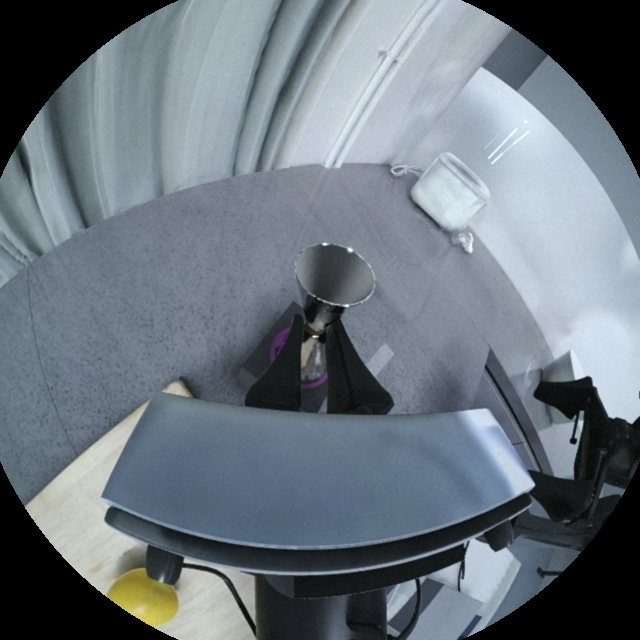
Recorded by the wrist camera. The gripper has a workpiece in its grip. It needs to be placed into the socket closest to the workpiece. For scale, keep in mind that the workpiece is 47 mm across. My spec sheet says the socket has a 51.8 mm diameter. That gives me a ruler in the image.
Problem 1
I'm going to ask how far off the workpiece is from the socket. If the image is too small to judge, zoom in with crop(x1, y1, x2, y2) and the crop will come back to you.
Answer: crop(220, 210, 430, 420)
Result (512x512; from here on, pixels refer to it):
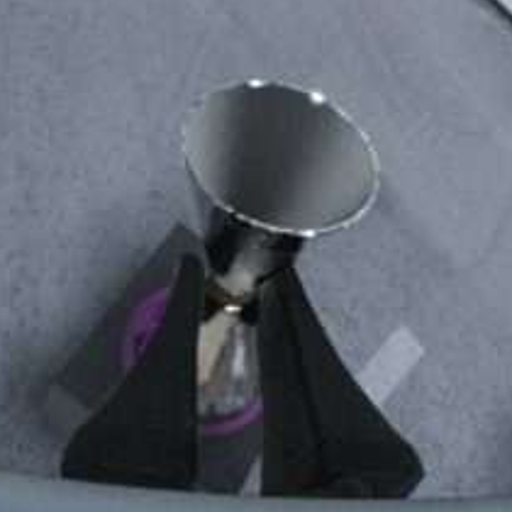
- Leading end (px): (201, 363)
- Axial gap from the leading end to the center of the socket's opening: 7.1 mm
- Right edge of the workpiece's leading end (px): (265, 367)
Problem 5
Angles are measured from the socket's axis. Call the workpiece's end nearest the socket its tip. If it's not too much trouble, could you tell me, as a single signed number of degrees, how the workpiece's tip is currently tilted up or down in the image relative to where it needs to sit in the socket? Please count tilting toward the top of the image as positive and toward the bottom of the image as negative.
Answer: -3°
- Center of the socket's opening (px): (201, 356)
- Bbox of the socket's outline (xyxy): [134, 293, 264, 423]
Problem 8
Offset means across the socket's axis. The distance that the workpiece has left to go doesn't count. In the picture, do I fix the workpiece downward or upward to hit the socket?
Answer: Fix it upward in the picture.
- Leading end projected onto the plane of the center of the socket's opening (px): (195, 369)
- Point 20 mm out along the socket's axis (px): (220, 338)
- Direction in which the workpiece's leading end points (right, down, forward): [-0.20, 0.52, 0.83]
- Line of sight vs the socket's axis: 26°
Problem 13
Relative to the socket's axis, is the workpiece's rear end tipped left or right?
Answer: Left
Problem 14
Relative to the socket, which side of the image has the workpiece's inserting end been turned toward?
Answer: Right
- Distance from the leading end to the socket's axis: 5.8 mm
